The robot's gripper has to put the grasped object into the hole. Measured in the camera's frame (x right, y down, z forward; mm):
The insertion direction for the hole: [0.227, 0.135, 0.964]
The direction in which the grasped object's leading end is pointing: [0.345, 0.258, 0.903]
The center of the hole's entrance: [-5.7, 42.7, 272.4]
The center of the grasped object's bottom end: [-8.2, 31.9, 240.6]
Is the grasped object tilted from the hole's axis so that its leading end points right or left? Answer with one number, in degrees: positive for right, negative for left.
7

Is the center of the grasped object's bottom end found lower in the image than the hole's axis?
no

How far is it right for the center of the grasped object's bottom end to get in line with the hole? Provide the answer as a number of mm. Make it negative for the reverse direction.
-5.1

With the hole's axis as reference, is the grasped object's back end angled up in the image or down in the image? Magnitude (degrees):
7 degrees up
